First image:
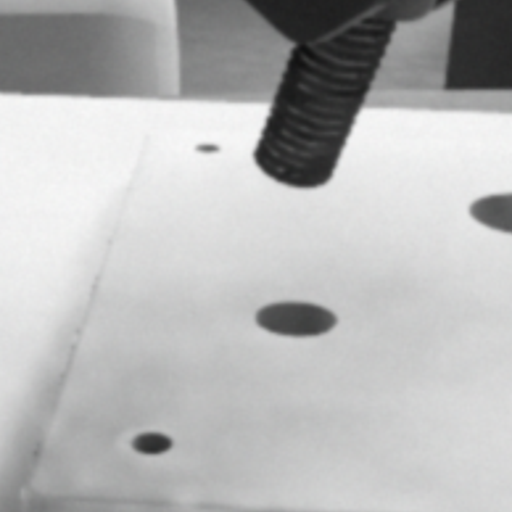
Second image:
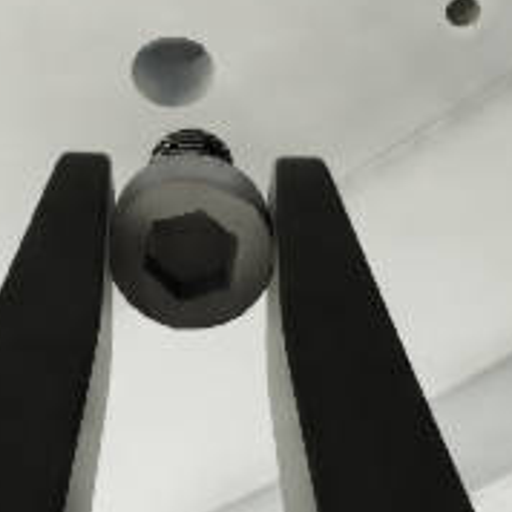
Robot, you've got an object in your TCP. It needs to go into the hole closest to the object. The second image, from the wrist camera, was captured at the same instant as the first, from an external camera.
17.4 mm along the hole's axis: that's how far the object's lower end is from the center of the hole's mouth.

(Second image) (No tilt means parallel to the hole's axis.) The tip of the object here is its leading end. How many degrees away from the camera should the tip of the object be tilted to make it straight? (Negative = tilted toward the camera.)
-21°

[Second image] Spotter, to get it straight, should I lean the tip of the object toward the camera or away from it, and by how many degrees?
Toward the camera, 21°
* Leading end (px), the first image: (291, 166)
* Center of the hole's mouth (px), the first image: (295, 318)
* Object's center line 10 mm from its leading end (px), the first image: (326, 81)
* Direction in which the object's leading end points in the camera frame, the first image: [-0.27, 0.67, 0.69]
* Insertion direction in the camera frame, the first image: [-0.02, 0.86, 0.50]
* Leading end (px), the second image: (190, 167)
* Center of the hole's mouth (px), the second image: (174, 73)
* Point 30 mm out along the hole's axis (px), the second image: (165, 245)
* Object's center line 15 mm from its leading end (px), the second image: (191, 210)
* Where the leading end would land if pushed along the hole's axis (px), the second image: (193, 75)
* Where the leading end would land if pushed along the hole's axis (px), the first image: (281, 322)

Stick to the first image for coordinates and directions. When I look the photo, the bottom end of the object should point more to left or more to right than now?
right

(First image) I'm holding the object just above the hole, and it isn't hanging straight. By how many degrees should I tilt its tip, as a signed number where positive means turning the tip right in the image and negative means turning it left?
16°
